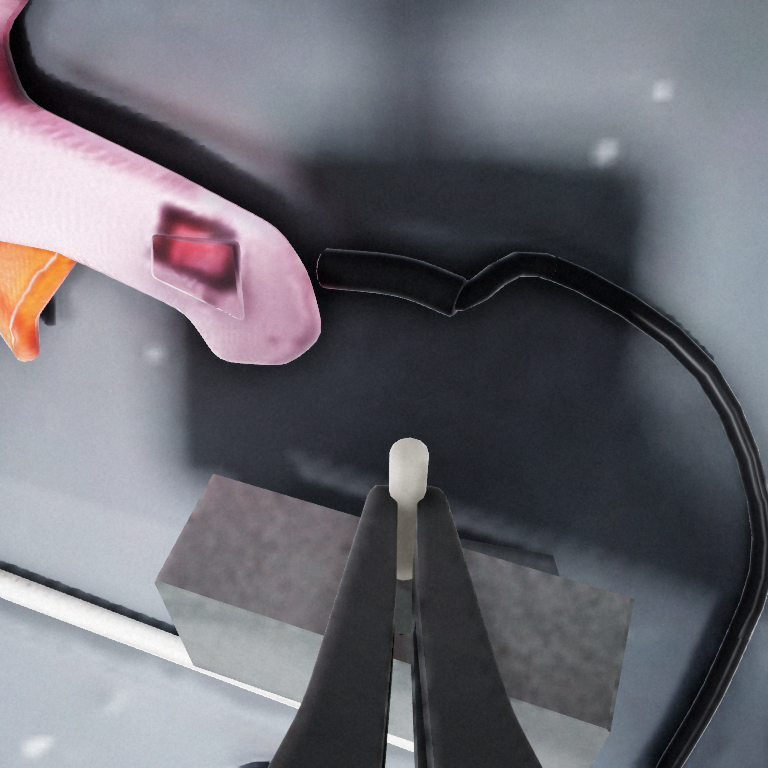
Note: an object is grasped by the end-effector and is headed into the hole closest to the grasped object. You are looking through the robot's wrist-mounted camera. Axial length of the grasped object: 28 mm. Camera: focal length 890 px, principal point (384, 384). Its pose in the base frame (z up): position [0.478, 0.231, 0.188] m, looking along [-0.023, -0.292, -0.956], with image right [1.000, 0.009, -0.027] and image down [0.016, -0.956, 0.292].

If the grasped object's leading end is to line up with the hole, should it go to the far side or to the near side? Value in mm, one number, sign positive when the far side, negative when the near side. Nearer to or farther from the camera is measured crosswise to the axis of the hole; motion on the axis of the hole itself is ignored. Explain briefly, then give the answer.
Leading end at (403, 567), hole at (401, 611)
Gap along the axis ≈ 11.3 mm
Pushed straight in, it lands at (403, 601)
Its miss has a component of 10.0 px to the far side
Scale that way ≈ 6.25 px/mm
Offset = 10.0 / 6.25 = 1.6 mm
=> -1.6

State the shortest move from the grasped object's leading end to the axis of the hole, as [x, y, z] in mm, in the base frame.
[-0.2, -0.9, 1.3]

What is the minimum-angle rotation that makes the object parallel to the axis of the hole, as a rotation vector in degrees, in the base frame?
[2, 0, 1]

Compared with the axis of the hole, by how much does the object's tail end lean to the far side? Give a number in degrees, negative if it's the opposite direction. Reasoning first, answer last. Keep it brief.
If it were straight, the object would be seen about 27° from end-on
It's seen about 28° from end-on
Its tail end leans 28 - 27 = 1° to the far side, so its leading end points to the near side
=> 1

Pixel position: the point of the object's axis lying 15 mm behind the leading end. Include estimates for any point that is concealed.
(406, 510)

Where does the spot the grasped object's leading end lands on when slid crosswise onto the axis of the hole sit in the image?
(402, 577)

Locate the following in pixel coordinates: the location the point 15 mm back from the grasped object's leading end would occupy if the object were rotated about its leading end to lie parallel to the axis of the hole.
(404, 513)
